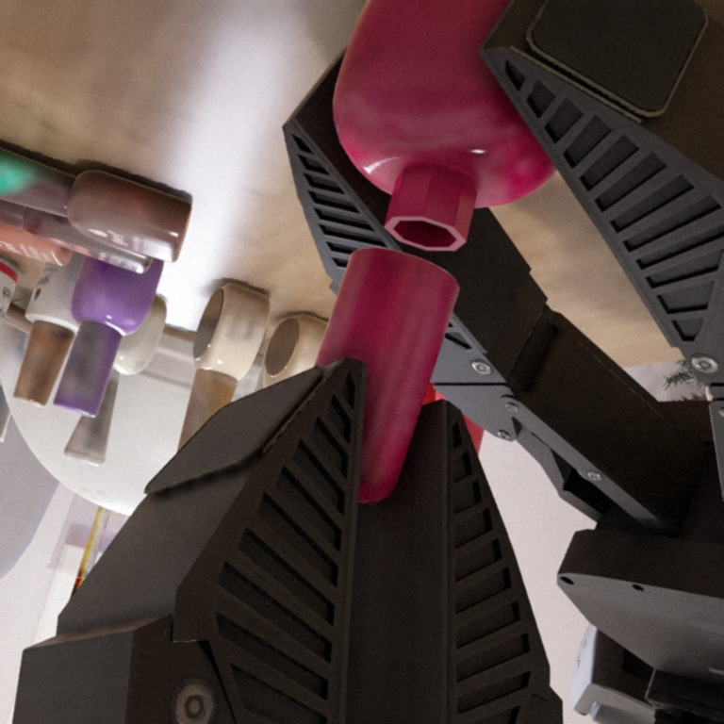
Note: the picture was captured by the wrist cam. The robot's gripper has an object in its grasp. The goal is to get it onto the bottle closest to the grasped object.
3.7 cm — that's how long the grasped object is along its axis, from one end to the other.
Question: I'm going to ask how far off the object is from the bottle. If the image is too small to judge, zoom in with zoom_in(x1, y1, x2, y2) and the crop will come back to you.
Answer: zoom_in(280, 120, 580, 420)
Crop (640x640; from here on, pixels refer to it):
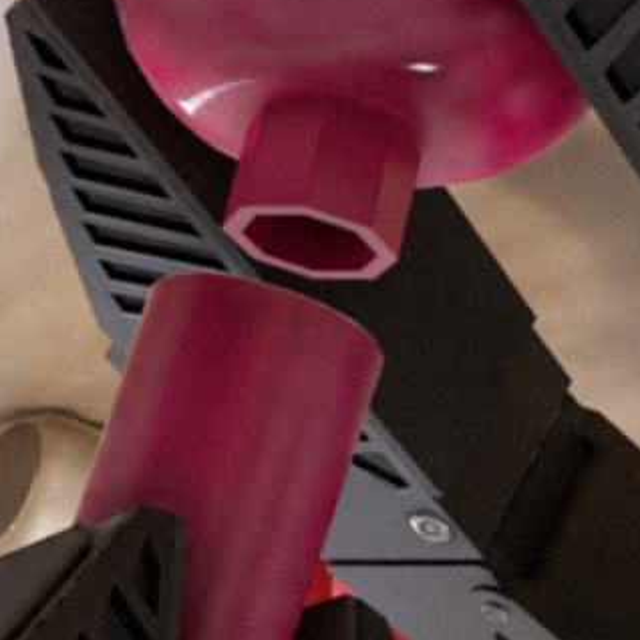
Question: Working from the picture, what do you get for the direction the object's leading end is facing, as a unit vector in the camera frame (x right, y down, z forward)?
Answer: [0.31, -0.94, 0.16]
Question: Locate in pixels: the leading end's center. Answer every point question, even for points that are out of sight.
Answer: (269, 318)
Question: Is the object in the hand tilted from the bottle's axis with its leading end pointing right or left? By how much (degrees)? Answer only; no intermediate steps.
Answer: 4 deg right
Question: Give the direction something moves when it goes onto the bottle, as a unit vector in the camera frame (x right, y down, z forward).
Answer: [0.24, -0.94, 0.23]
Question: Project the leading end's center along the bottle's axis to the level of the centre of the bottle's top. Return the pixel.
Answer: (292, 227)
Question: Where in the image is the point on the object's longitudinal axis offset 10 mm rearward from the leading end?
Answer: (227, 444)
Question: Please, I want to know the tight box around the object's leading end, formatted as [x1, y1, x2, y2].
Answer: [154, 267, 387, 366]
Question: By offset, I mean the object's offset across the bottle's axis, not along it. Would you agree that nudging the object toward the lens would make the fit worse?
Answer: Yes
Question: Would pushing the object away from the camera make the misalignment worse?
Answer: No
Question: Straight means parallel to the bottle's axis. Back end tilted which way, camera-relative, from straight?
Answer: Away from the camera.
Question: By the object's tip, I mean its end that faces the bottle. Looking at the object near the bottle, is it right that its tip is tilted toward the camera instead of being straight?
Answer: Yes
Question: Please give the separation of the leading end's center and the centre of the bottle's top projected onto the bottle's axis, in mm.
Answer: 7.5
